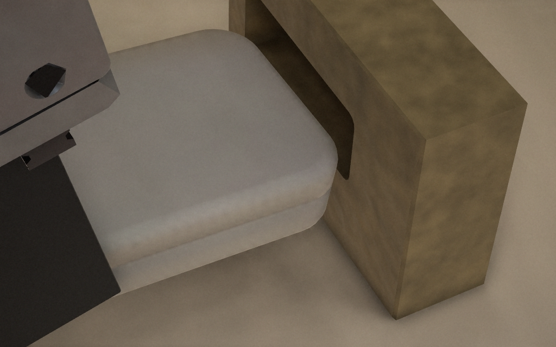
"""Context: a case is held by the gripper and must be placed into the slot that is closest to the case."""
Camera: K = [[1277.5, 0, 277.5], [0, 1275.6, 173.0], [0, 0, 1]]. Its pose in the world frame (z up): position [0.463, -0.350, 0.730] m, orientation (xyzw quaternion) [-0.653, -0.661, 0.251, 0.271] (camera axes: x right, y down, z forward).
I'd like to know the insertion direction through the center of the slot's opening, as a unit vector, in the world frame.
[-0.46, 0.89, 0.00]
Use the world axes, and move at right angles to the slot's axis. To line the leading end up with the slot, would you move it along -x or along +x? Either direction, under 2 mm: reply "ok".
-x
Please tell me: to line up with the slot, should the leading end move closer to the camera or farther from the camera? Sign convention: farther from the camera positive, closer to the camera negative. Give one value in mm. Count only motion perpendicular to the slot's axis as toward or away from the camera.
17.1
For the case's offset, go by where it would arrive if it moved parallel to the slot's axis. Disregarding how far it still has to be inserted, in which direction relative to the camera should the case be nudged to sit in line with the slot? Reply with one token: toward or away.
away
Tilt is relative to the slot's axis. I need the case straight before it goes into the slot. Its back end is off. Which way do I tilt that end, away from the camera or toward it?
Away from the camera.
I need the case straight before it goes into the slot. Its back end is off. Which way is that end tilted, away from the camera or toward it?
Toward the camera.
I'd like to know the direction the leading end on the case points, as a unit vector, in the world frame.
[-0.51, 0.85, -0.12]
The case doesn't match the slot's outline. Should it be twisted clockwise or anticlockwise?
anticlockwise
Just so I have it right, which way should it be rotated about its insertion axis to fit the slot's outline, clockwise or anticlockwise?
Anticlockwise
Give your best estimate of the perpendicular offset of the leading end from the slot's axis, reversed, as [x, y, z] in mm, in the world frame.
[-15.5, -8.1, -7.1]
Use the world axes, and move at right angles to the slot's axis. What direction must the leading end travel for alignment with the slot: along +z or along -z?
-z
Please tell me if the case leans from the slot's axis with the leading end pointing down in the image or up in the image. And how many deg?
2 degrees down
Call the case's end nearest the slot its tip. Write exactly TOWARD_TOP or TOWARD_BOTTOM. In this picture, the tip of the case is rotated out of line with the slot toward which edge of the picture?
TOWARD_BOTTOM
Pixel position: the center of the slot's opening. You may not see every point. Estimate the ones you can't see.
[295, 79]
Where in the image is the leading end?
[288, 116]
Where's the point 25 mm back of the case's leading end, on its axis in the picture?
[198, 142]
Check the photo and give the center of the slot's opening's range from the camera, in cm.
33.1 cm
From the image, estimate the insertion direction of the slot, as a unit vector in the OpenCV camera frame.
[0.89, -0.32, 0.34]
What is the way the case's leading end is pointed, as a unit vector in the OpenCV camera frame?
[0.85, -0.27, 0.45]
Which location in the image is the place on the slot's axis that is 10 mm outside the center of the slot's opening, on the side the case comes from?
[261, 91]
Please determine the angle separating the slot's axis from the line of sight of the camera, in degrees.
68
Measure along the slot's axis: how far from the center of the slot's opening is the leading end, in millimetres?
11.7 mm
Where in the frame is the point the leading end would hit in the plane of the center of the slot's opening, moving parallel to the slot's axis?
[330, 101]
